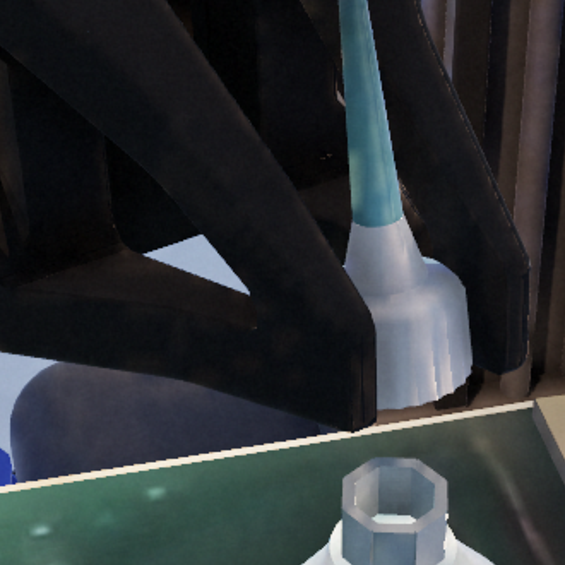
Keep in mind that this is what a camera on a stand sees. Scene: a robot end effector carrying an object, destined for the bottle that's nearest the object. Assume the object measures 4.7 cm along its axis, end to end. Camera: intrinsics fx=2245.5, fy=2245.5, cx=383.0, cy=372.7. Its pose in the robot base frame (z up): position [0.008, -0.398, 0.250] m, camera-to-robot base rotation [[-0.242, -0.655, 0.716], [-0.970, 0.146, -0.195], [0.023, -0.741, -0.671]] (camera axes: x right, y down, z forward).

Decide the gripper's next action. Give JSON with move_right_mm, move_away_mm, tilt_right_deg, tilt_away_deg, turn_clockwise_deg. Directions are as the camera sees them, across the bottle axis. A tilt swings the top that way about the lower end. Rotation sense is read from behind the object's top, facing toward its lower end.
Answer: {"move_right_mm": 0.3, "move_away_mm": -1.7, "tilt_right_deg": 8, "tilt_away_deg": -14, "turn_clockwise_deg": 0}

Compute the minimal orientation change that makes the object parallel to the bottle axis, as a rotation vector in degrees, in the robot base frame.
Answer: [4, -15, 0]

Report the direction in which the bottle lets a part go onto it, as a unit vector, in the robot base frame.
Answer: [0.00, 0.00, -1.00]
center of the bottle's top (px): (395, 494)
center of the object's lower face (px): (396, 374)
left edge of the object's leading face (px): (320, 380)
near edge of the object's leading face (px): (392, 412)
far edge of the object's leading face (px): (400, 338)
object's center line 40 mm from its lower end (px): (355, 16)
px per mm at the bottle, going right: 9.1
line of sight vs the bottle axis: 45°
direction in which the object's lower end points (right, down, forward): [0.10, 0.87, 0.47]
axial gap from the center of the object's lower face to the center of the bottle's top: 16 mm
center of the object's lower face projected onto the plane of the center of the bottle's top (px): (392, 483)
